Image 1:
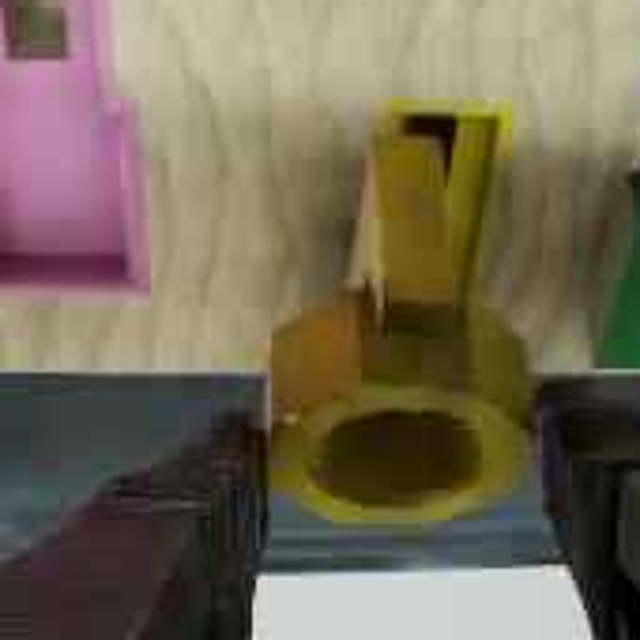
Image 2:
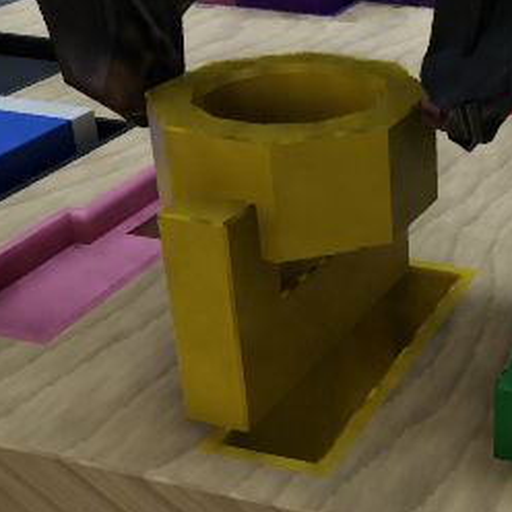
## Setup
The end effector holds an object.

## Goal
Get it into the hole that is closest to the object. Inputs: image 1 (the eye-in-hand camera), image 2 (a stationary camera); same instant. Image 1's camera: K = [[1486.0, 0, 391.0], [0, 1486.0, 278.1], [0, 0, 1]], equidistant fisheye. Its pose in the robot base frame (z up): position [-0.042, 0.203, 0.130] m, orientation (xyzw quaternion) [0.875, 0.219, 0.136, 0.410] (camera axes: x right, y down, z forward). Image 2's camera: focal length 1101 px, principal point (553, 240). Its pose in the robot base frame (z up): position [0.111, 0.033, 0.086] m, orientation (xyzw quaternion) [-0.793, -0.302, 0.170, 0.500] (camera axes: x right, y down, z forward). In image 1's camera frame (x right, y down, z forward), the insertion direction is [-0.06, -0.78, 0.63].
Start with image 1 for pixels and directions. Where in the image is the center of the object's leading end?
(384, 247)
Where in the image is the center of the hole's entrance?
(432, 240)
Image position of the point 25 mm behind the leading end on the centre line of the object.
(397, 436)
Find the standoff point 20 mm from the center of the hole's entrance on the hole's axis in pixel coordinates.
(446, 387)
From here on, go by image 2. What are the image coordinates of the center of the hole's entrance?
(357, 347)
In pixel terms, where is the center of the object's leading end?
(311, 335)
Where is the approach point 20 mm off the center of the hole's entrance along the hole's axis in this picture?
(348, 178)
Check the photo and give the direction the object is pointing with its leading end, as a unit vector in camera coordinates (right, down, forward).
[-0.03, 0.90, 0.44]
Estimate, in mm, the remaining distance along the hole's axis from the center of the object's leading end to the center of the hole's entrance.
0.7 mm
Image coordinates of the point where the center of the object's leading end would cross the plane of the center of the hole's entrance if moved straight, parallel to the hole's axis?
(311, 341)
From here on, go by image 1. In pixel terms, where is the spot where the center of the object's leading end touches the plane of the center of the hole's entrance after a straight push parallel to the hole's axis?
(384, 242)
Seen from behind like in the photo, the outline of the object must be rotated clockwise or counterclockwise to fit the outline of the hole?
counterclockwise
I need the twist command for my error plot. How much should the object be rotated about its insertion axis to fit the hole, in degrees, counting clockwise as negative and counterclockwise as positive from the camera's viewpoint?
3°
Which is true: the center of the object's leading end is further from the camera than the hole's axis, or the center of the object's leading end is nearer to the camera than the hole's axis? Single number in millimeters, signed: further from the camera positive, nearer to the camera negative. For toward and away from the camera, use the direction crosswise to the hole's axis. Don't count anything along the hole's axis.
-0.4
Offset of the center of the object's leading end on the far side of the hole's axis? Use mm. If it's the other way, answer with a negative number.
-0.4
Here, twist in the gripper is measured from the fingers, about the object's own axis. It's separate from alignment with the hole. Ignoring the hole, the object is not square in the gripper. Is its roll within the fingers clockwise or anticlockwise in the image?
Clockwise
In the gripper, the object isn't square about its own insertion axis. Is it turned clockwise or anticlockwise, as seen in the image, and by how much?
clockwise, 9°
